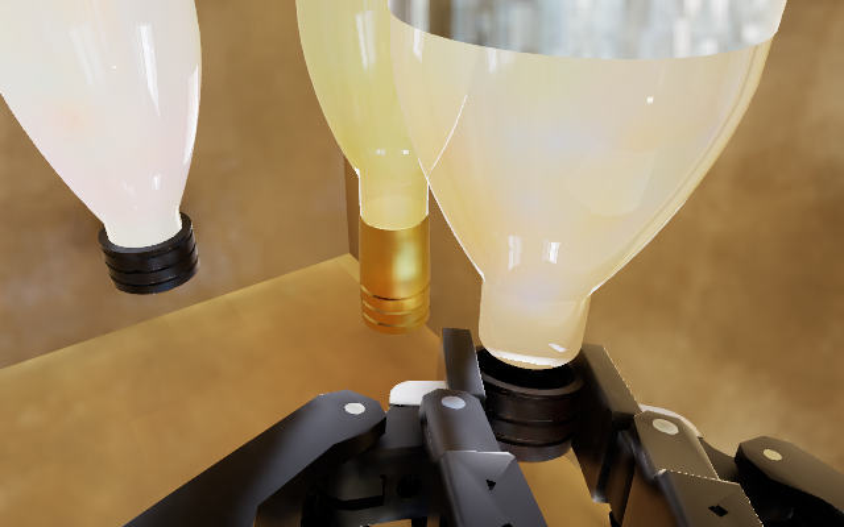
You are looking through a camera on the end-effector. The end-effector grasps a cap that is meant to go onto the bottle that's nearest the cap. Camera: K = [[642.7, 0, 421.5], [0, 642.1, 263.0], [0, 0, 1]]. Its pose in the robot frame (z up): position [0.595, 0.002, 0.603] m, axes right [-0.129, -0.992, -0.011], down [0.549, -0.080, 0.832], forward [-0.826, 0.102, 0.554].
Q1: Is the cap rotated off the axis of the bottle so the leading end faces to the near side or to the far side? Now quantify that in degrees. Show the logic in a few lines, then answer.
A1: Leading end at (523,366)
10 mm back along its center line: (517,403)
If it were straight, that would be at (520,395)
The difference has a component of 9.5 px to the near side
At about 2.84 px/mm, that's 9.5 / 2.84 = 3.3 mm
Its rear end leans asin(3.3 / 10) = 19° that way, so its leading end points to the far side
Answer: 19° to the far side
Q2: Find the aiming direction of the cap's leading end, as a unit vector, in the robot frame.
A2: [-0.33, -0.07, -0.94]
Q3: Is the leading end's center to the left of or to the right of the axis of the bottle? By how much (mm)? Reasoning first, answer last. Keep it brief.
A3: Leading end at (523,366), bottle at (529,333)
Gap along the axis ≈ 7.1 mm
Pushed straight on, it lands at (526,344)
Its miss has a component of 1.6 px left
Scale that way ≈ 4.2 px/mm
Offset = 1.6 / 4.2 = 0.4 mm
Answer: 0.4 mm left
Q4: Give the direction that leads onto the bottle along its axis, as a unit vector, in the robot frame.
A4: [0.00, 0.00, -1.00]
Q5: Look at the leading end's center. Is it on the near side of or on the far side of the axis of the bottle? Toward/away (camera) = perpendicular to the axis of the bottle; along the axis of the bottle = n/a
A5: near side
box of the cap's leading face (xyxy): [464, 342, 585, 394]
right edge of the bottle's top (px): (582,341)
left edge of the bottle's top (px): (478,326)
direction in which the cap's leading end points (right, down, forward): [0.12, -0.96, -0.26]
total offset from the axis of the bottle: 4.1 mm
